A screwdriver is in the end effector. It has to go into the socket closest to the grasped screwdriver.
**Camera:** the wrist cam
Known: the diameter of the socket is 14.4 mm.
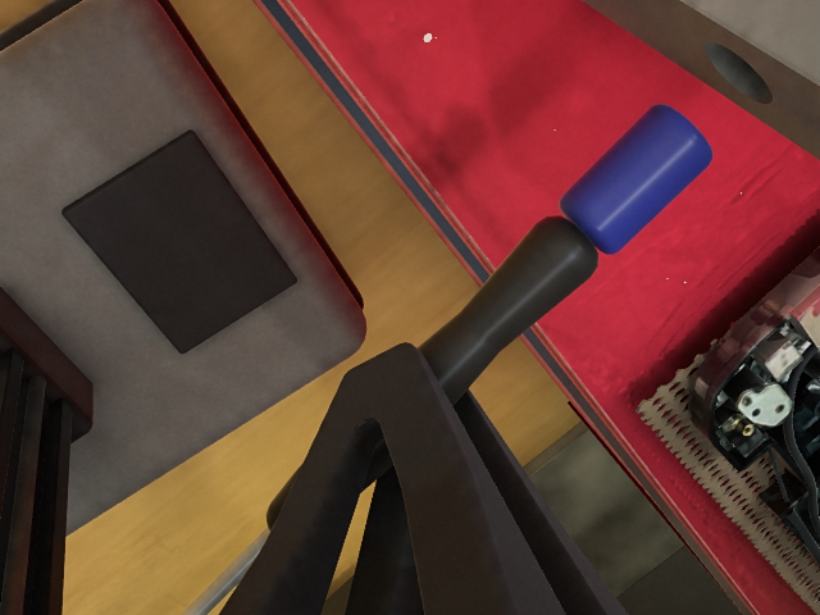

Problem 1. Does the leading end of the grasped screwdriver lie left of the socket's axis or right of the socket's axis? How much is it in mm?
right, 0.3 mm
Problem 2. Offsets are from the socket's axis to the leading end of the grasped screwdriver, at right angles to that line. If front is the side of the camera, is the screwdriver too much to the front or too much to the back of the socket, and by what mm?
Too much to the front, 3.8 mm.
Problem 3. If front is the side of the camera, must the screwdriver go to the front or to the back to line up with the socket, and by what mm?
To the back, 3.8 mm.
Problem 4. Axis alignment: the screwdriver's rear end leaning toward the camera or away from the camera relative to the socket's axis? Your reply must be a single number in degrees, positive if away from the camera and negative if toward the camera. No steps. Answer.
0
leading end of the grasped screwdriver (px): (687, 127)
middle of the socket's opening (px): (738, 73)
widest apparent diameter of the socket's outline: 88 px
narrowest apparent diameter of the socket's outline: 27 px
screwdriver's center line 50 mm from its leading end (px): (471, 343)
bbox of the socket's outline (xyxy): [704, 42, 772, 104]
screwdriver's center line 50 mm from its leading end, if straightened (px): (474, 346)
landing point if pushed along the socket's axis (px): (744, 69)
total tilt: 1°
